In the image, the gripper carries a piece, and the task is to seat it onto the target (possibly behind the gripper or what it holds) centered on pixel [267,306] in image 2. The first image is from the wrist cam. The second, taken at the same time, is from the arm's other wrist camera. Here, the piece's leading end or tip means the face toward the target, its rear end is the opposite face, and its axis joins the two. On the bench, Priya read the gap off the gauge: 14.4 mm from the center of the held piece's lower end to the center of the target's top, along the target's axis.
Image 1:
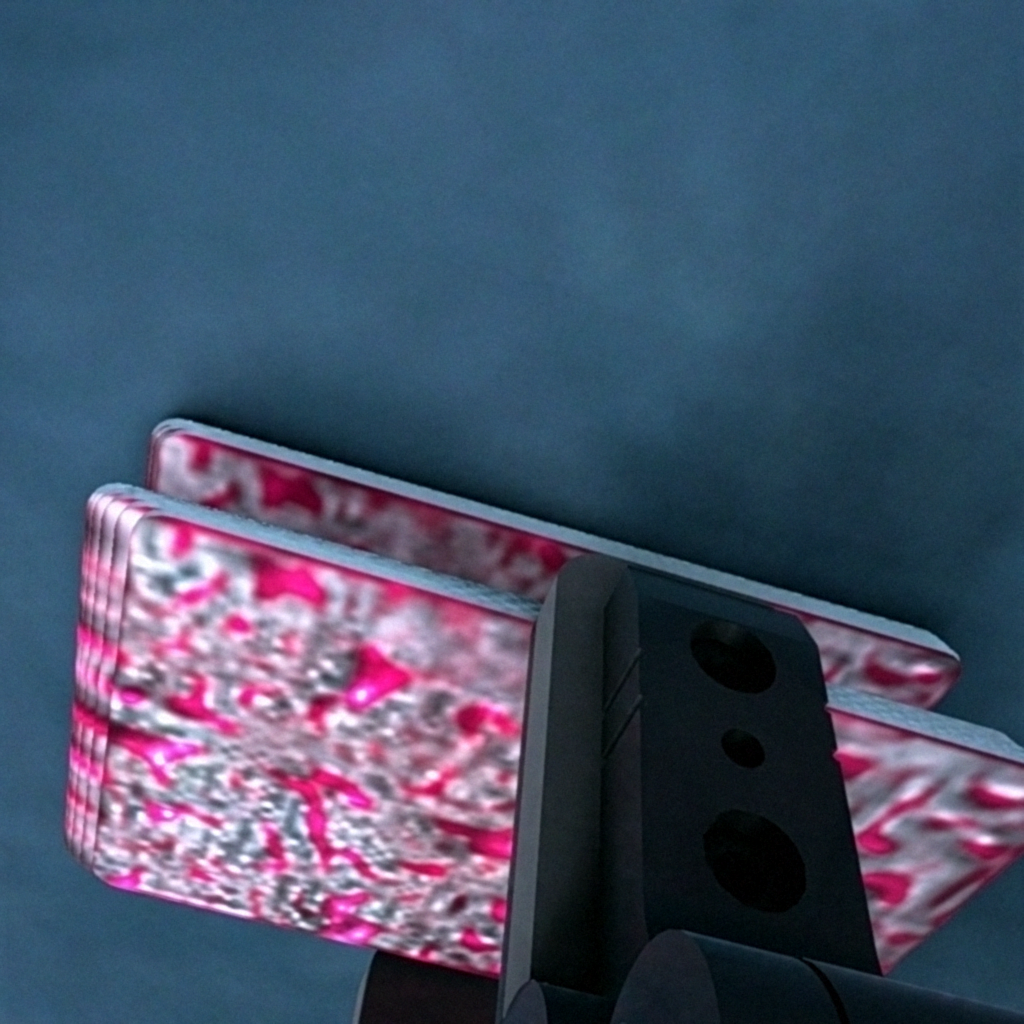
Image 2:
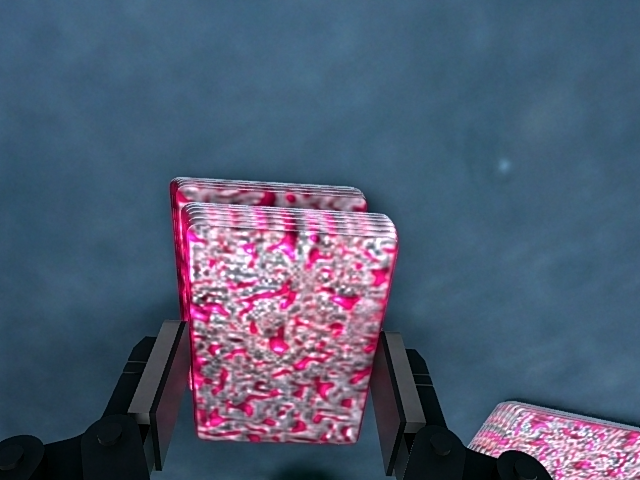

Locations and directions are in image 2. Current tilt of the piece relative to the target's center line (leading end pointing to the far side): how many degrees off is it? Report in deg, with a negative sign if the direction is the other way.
+0.3

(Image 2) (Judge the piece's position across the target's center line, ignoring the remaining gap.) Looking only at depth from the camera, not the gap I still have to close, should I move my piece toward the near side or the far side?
Toward the far side.

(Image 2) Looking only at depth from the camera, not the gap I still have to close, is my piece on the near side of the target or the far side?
It's on the near side.

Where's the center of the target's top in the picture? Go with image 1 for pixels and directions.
[502, 723]

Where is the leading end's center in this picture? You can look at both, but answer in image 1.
[495, 797]

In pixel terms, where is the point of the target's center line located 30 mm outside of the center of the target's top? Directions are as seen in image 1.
[476, 964]

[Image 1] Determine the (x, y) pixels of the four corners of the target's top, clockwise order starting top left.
[154, 422], [977, 661], [741, 929], [113, 774]

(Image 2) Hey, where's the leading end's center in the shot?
[282, 331]

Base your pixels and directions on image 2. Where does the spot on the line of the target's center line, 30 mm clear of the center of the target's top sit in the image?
[262, 368]

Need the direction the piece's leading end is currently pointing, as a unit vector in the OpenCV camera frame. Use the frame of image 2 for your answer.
[-0.04, -0.48, 0.87]

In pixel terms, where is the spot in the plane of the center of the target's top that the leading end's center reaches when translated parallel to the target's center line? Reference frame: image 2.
[283, 304]

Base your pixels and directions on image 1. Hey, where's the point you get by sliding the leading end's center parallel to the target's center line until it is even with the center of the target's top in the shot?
[506, 693]

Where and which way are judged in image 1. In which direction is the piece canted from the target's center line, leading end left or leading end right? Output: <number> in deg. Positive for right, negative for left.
+0.4

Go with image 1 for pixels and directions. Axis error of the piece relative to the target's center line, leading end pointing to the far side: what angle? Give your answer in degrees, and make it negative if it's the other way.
-0.2
